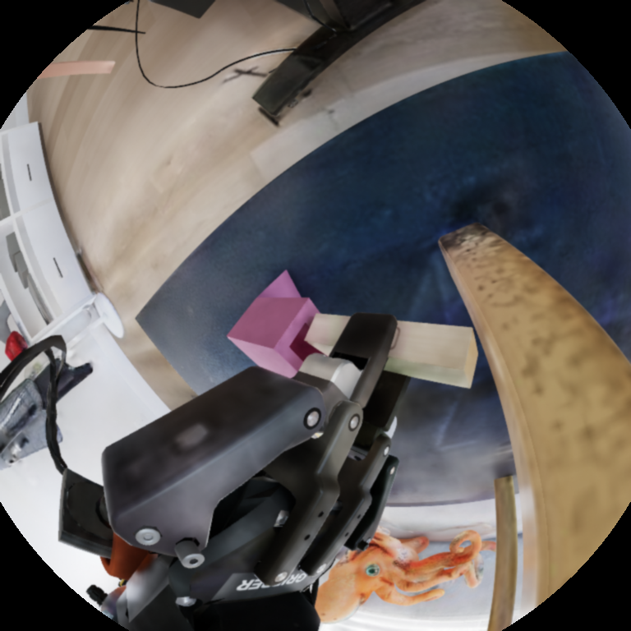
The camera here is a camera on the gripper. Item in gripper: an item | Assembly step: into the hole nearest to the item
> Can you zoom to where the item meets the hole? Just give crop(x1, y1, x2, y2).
crop(240, 190, 520, 470)
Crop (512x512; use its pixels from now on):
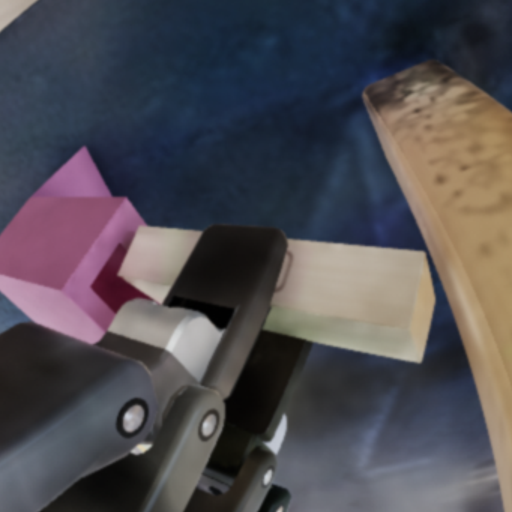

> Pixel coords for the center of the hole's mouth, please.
(127, 290)

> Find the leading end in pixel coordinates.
(153, 268)

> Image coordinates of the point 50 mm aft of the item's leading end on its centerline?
(314, 295)

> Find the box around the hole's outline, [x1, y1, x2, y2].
[89, 242, 160, 334]

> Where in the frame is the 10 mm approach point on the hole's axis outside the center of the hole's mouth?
(153, 295)

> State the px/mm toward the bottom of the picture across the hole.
3.4

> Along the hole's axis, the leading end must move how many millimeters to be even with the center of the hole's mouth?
6 mm

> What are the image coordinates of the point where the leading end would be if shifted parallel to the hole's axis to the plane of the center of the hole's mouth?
(138, 266)

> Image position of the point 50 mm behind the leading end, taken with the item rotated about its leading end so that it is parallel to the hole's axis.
(317, 291)

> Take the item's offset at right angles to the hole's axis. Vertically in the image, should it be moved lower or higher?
Lower

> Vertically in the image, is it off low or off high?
High

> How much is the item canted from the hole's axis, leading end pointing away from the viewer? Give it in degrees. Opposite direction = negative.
1

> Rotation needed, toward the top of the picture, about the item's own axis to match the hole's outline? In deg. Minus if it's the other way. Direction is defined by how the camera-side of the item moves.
12

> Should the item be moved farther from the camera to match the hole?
No

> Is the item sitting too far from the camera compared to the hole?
Yes

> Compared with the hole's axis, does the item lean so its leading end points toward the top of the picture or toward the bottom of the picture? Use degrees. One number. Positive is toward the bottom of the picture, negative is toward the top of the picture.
-1

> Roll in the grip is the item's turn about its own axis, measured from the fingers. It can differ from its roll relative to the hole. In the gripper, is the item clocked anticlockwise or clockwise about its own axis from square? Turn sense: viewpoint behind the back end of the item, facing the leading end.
anticlockwise

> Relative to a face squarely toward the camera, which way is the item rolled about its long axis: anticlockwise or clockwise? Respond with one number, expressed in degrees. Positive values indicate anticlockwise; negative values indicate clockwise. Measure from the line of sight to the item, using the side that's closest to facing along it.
-19
